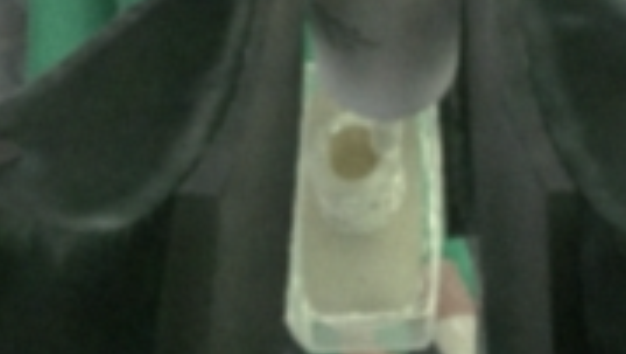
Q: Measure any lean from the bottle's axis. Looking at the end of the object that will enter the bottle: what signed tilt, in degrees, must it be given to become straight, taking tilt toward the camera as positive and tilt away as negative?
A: -2.8°
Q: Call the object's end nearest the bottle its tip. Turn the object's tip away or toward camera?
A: away
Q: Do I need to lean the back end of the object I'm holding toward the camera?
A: Yes.
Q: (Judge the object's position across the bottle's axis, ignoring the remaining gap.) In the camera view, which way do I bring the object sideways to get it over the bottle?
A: To the left
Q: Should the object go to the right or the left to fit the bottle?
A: It should go to the left.
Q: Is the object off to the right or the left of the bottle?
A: It's off to the right.
